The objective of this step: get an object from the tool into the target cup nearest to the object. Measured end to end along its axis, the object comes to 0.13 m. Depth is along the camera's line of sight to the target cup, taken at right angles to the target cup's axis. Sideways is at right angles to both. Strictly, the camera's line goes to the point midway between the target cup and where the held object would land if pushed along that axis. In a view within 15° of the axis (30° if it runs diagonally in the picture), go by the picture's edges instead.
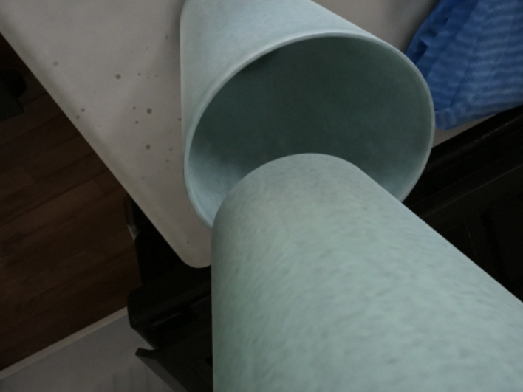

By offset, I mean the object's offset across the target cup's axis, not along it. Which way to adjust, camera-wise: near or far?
Near.
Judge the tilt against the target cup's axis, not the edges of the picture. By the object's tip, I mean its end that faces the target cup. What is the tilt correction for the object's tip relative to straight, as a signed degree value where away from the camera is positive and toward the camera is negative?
-6°
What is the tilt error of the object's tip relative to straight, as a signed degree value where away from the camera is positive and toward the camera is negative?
+6°
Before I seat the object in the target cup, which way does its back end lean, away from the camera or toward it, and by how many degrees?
Toward the camera, by 6 degrees.
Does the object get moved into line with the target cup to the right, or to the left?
right
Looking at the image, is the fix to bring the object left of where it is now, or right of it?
The fix is to bring it right.
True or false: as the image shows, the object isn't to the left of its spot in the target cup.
False
